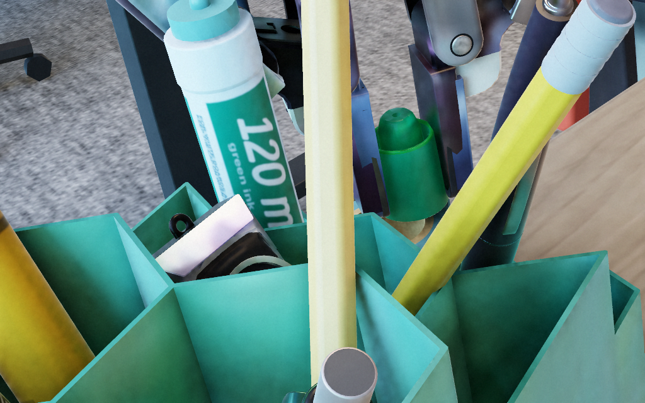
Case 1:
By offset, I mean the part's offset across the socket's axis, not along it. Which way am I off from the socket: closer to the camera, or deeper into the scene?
Deeper into the scene.

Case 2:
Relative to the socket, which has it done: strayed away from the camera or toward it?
away

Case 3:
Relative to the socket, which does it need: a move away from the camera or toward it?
toward

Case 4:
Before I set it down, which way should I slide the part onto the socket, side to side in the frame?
Left

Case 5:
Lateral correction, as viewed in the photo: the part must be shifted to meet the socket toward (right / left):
Left
